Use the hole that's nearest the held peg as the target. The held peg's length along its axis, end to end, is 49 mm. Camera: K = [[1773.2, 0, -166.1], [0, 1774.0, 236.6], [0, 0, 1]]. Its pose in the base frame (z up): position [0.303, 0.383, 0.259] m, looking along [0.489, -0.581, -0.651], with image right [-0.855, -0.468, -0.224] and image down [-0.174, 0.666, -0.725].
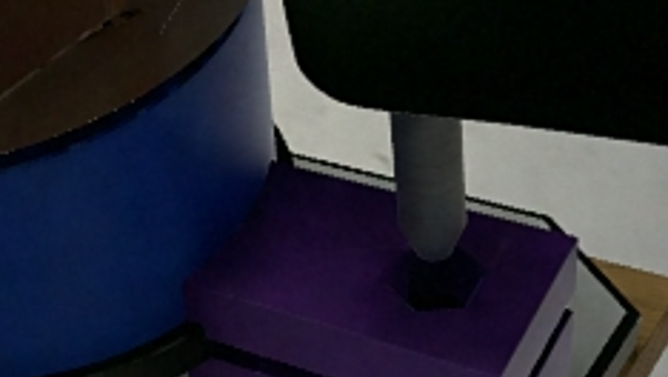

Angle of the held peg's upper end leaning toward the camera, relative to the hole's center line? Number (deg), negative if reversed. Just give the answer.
+1
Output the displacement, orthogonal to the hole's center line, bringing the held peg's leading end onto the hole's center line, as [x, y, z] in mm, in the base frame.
[0.0, -0.2, 0.0]
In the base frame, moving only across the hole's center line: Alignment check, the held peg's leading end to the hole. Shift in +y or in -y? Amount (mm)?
-y, 0.2 mm
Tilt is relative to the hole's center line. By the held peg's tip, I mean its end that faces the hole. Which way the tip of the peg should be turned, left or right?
It should be turned to the left.
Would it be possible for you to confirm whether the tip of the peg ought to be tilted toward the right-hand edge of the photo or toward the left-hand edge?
It ought to be tilted toward the left-hand edge.
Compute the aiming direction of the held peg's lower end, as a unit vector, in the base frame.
[-0.03, -0.03, -1.00]
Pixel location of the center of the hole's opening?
(434, 275)
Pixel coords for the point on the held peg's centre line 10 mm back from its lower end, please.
(429, 173)
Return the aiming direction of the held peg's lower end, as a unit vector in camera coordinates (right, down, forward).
[0.27, 0.71, 0.65]
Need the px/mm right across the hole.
11.1
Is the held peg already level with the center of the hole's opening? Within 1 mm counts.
No
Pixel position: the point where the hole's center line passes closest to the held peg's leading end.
(434, 250)
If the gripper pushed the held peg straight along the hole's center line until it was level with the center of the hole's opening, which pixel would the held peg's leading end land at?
(434, 276)
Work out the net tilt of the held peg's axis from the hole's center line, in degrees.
3°
